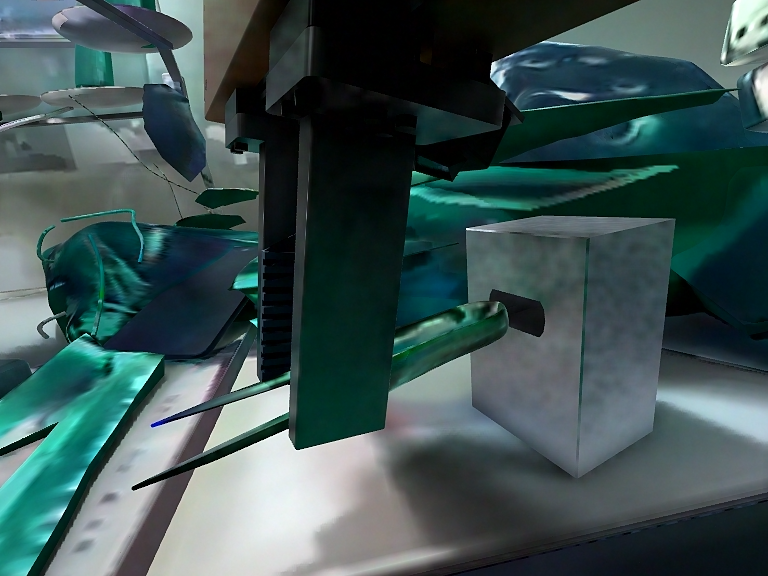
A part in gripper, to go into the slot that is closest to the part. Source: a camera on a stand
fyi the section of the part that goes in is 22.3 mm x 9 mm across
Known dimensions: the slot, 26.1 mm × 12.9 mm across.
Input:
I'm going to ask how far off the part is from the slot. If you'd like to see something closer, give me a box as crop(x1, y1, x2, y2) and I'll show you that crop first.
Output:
crop(430, 180, 670, 420)
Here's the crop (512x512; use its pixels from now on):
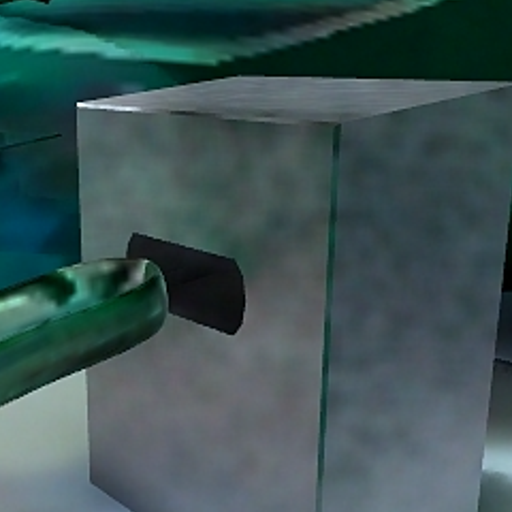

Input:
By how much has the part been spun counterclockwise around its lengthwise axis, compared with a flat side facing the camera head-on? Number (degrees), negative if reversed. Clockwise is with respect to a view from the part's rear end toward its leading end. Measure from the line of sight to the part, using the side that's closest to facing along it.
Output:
-30

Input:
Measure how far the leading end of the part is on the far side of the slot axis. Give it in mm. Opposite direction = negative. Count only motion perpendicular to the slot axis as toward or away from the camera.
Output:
2.6

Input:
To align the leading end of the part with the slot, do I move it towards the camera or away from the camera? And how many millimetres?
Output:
2.6 mm towards

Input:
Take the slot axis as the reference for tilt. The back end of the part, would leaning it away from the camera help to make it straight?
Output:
No

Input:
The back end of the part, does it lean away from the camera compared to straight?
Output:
Yes

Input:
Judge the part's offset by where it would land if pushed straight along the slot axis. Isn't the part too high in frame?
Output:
Yes

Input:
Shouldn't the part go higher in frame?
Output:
No

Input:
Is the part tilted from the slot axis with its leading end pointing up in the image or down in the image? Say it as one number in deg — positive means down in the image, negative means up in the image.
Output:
-4
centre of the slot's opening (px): (180, 281)
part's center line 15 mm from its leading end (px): (84, 311)
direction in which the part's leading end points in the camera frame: [0.88, -0.27, 0.39]
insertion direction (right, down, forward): [0.88, -0.20, 0.43]
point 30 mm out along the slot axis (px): (35, 326)
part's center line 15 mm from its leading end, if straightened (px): (84, 304)
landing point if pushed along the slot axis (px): (168, 279)
